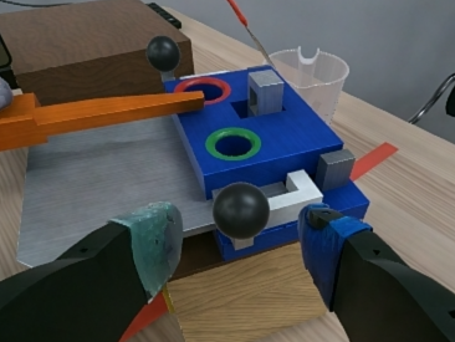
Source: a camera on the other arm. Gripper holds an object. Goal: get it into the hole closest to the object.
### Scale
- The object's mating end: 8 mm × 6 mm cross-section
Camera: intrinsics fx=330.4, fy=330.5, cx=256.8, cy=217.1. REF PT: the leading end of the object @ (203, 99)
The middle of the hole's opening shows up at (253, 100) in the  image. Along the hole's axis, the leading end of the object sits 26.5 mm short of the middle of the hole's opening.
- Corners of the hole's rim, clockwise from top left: (250, 86), (256, 95), (256, 114), (250, 106)
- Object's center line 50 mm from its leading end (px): (104, 116)
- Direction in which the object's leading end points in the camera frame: [0.92, -0.26, 0.28]
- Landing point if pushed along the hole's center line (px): (250, 92)
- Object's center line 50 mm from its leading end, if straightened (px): (104, 116)
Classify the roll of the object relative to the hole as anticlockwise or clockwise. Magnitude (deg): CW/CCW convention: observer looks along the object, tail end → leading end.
Hard to tell from this view: probably between 42.0° clockwise and 6.0° clockwise. I'd look again from closer, or from another side.
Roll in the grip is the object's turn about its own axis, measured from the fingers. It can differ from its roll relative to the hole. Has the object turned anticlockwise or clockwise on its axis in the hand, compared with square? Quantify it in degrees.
Hard to tell from this view: probably between 44.0° clockwise and 7.0° clockwise. A closer look or another angle would help.
